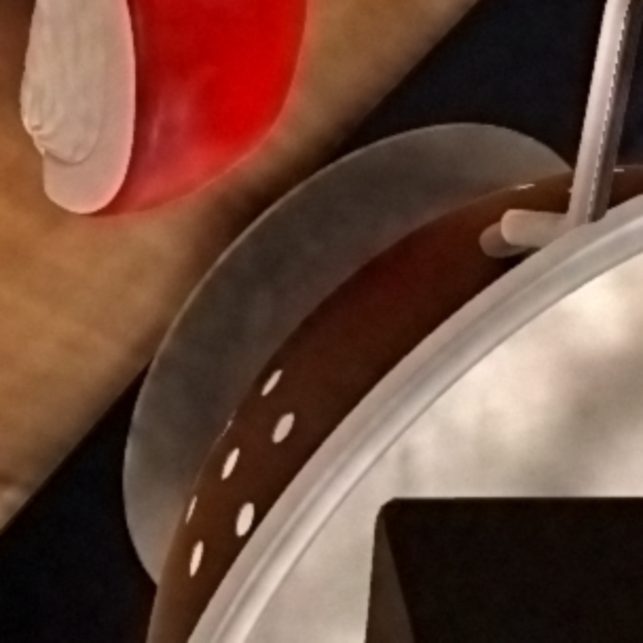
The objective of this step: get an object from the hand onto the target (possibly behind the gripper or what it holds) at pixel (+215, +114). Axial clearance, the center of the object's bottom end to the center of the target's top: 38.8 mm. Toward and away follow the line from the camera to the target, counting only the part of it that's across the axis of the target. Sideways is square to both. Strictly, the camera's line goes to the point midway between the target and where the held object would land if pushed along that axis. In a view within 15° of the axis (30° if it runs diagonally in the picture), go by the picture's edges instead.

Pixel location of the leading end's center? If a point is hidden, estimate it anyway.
(377, 377)

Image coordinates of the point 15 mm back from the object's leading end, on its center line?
(465, 481)

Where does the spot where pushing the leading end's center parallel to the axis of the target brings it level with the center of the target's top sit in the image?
(177, 131)

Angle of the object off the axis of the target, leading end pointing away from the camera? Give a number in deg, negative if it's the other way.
13

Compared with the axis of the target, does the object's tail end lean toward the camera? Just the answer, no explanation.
Yes

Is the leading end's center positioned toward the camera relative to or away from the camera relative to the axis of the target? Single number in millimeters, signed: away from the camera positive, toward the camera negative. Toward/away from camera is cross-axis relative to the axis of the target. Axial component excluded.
-3.0

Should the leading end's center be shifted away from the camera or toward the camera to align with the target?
Away

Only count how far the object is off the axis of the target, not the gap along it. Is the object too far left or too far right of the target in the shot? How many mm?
Left, 5.0 mm

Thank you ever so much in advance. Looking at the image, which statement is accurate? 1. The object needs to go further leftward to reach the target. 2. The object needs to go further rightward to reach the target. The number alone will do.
2
